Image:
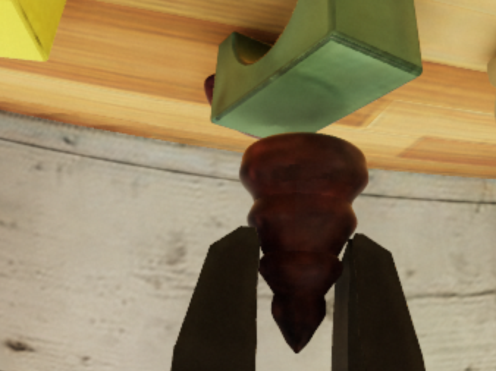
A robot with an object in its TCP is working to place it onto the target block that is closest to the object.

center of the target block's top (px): (306, 102)
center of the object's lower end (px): (304, 150)
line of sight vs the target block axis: 64°
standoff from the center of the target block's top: 12.9 mm
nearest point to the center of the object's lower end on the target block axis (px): (305, 147)
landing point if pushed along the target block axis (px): (305, 106)
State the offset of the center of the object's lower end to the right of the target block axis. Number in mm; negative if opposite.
-0.2
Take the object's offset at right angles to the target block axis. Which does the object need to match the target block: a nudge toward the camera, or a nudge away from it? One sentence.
It needs a nudge toward the camera.
